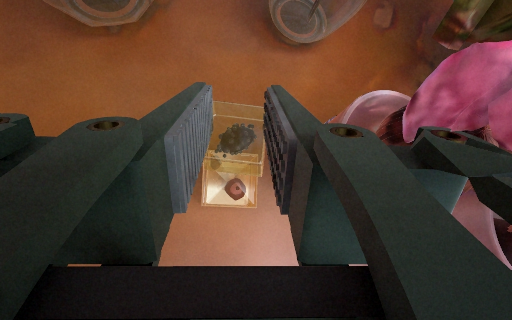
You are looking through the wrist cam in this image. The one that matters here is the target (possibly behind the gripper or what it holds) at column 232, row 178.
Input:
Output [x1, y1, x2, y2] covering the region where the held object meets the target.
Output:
[150, 80, 330, 260]
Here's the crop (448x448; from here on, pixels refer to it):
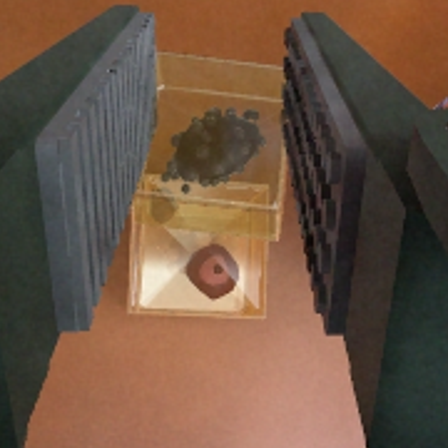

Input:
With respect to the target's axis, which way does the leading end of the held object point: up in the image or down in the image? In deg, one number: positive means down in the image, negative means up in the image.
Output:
8

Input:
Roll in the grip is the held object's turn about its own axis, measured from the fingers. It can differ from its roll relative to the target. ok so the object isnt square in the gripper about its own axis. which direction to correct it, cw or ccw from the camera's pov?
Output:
ccw

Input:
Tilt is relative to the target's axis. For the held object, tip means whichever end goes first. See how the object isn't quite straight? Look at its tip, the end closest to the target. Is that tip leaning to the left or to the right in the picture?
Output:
Right

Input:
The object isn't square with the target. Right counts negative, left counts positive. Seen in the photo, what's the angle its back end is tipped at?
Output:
11°

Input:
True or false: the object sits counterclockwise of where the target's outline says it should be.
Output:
False.

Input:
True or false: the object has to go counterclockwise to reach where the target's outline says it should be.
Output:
True.

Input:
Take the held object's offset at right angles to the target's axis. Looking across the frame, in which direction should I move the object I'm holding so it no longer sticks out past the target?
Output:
To the right.

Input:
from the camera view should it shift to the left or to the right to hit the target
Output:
to the right

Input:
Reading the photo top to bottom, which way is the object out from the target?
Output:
Toward the top

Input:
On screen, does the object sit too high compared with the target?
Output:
Yes

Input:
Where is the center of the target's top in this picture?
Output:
(205, 246)

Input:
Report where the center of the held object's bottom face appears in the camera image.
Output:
(216, 160)

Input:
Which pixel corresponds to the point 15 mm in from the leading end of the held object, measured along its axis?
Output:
(214, 128)

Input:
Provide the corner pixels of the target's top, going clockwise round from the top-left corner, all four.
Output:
(144, 172), (270, 183), (266, 319), (133, 314)

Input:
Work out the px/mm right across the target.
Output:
4.4

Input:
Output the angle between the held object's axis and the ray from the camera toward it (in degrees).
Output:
23°

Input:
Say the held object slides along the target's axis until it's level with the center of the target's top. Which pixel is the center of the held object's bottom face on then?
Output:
(203, 179)
